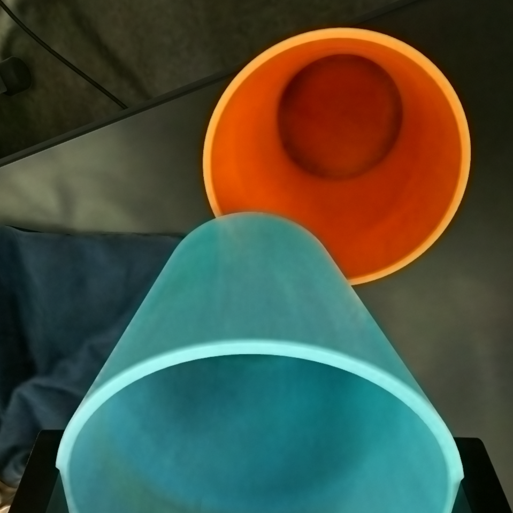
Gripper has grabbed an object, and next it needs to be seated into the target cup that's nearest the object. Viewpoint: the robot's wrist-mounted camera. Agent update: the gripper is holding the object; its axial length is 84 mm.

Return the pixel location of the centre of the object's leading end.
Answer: [248, 289]
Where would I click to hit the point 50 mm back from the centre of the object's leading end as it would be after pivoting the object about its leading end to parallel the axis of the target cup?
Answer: [213, 382]
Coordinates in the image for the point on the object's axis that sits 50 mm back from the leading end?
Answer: [250, 391]
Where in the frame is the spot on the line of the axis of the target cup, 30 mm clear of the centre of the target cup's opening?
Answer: [321, 204]
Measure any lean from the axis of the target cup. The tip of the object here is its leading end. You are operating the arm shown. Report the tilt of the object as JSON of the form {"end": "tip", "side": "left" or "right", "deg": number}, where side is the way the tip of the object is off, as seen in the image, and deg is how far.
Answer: {"end": "tip", "side": "left", "deg": 11}
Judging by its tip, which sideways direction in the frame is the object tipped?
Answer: Left
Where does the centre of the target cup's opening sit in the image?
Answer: [328, 171]
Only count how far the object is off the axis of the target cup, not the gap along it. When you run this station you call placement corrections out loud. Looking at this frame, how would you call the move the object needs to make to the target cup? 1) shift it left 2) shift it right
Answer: 2
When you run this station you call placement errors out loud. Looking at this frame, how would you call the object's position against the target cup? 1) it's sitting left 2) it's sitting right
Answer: 1
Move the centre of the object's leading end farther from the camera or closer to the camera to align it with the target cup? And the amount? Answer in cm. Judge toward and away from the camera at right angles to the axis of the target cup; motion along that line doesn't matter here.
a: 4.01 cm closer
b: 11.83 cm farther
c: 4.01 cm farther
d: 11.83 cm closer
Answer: a
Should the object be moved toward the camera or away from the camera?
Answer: toward the camera
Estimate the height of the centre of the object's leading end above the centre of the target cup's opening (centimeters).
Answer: 1.31 cm
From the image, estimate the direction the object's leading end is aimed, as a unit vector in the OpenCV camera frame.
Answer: [0.08, -0.52, 0.85]
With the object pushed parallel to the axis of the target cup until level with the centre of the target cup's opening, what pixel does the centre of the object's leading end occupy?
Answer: [255, 272]
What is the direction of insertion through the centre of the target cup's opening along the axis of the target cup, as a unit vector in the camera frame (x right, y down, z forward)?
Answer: [0.26, -0.47, 0.84]
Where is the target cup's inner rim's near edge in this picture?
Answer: [372, 40]
